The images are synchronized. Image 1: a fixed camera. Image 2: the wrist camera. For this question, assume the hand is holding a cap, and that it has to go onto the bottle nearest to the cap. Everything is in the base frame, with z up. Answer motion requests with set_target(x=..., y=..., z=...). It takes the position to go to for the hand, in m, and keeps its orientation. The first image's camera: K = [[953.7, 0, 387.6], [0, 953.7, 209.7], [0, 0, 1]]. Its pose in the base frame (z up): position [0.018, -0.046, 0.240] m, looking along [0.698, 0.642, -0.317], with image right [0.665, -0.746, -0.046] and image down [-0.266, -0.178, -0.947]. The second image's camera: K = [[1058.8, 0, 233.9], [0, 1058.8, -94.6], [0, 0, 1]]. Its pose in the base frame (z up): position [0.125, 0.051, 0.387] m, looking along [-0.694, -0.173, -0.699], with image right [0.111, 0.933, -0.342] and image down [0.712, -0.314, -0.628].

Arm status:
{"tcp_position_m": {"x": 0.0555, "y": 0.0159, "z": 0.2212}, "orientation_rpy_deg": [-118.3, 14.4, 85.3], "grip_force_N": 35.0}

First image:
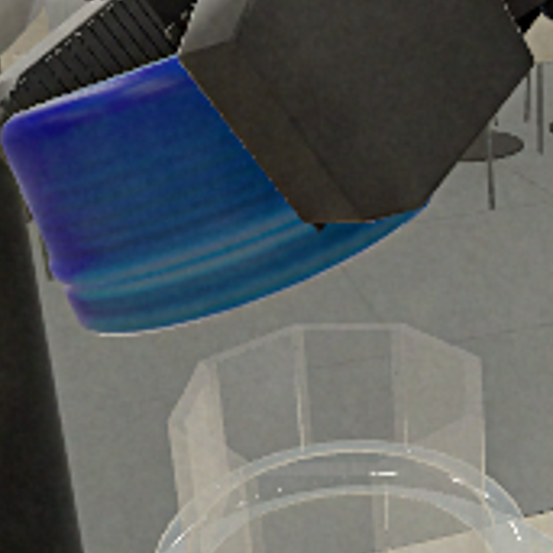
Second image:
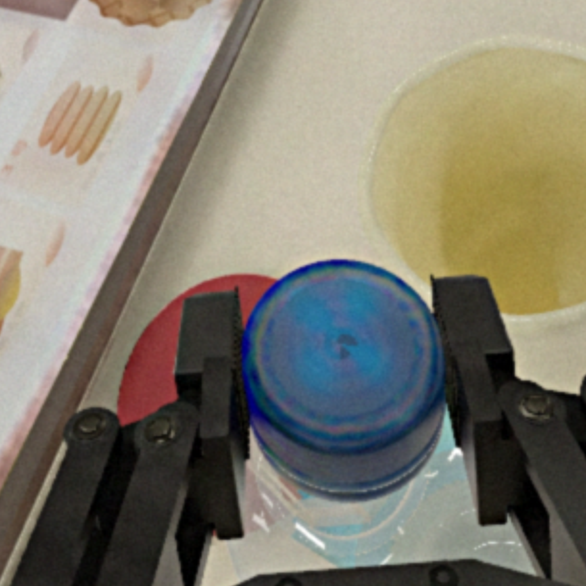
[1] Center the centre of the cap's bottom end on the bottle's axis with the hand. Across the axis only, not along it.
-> set_target(x=0.0549, y=0.0079, z=0.2212)
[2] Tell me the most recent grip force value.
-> 35.0 N
